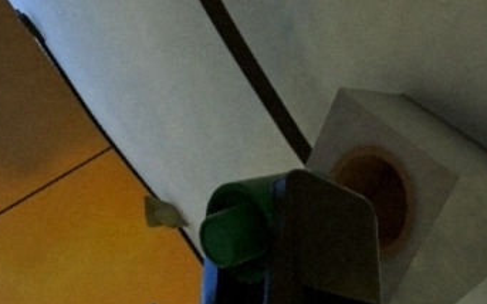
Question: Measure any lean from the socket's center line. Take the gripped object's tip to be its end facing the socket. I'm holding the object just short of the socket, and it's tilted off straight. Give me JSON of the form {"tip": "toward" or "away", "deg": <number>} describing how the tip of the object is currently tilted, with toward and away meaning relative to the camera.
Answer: {"tip": "away", "deg": 3}
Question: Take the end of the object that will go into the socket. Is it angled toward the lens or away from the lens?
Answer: Away from the lens
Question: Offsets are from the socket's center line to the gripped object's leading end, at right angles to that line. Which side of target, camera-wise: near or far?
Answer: Near.
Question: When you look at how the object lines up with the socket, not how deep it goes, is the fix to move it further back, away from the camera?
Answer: Yes
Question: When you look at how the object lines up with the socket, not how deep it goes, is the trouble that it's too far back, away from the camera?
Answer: No
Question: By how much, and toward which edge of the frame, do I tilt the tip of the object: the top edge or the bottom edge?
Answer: 12° toward the bottom edge
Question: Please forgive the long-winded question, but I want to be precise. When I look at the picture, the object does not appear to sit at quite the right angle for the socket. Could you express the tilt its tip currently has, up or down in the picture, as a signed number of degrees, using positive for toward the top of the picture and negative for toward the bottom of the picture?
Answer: +12°
